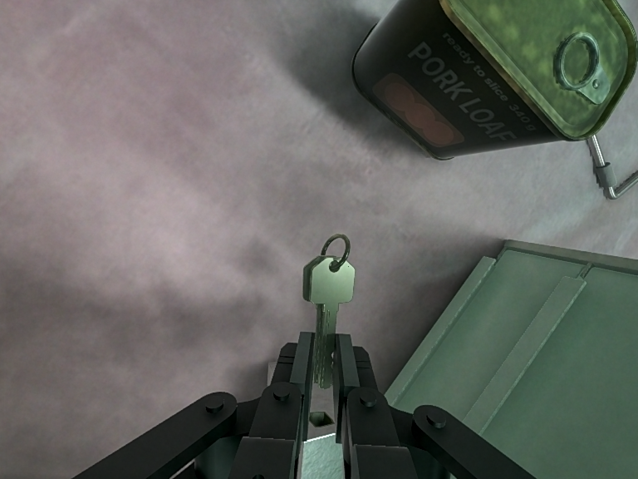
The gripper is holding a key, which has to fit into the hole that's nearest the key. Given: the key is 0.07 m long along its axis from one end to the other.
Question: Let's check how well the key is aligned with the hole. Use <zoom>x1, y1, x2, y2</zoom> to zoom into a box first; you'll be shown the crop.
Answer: <zoom>250, 290, 400, 440</zoom>
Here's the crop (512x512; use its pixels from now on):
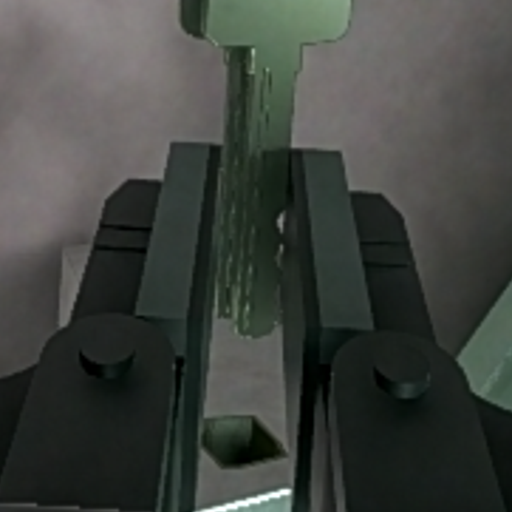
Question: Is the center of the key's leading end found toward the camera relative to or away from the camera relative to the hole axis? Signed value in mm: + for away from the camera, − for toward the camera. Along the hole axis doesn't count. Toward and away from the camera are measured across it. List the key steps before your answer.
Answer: Leading end at [242, 327], hole at [236, 439]
Gap along the axis ≈ 20.0 mm
Pushed straight in, it lands at [230, 463]
Its miss has a component of 24.9 px toward the camera
Scale that way ≈ 5.32 px/mm
Offset = 24.9 / 5.32 = 4.7 mm
Answer: -4.7
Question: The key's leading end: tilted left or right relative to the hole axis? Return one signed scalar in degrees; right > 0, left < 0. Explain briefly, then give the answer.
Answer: Leading end at [242, 327]
30 mm back along its center line: [256, 111]
If it were straight, that would be at [262, 112]
The difference has a component of 5.3 px left
At about 7.67 px/mm, that's 5.3 / 7.67 = 0.7 mm
Its rear end leans asin(0.7 / 30) = 1° that way, so its leading end points right
Answer: 1
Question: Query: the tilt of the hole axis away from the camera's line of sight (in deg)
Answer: 52
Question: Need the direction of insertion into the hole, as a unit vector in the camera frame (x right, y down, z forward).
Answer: [-0.08, 0.99, 0.12]
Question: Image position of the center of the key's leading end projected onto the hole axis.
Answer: [248, 307]
